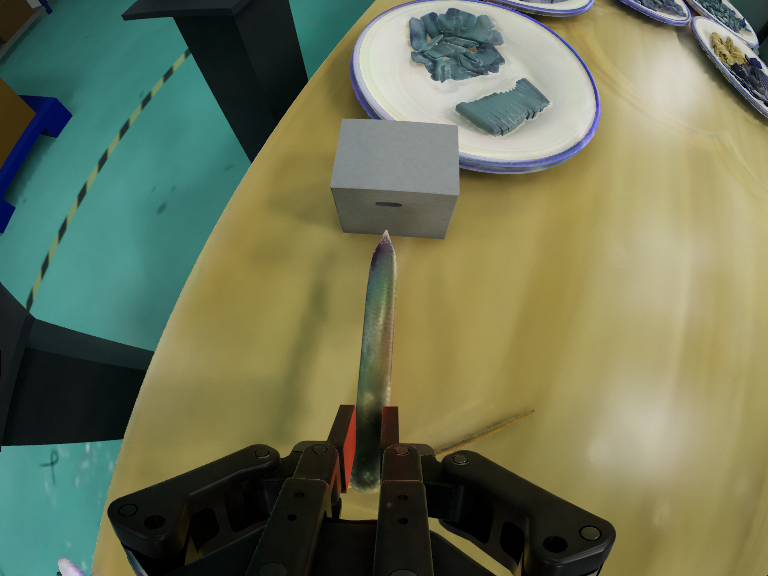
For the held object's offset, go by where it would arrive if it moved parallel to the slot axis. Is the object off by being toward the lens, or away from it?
Away from the lens, 5.3 mm.
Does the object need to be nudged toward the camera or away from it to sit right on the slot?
Toward it
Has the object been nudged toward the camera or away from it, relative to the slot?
Away from it
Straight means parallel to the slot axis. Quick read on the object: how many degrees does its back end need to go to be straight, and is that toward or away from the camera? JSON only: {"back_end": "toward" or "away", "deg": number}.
{"back_end": "away", "deg": 9}
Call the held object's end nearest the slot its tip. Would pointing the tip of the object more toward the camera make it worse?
No
